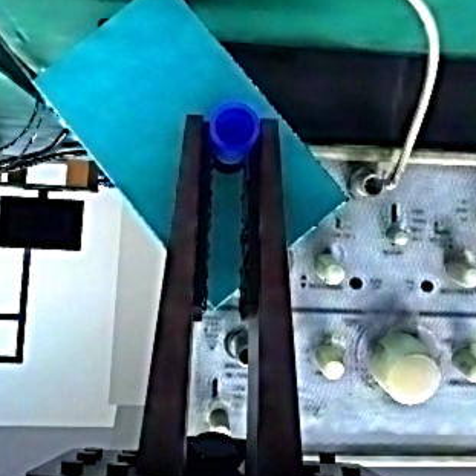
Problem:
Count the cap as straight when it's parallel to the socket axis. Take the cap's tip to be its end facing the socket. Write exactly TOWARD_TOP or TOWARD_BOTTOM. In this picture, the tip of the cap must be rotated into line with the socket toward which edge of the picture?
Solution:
TOWARD_TOP

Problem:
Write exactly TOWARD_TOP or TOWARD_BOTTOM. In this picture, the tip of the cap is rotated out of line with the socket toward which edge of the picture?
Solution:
TOWARD_BOTTOM
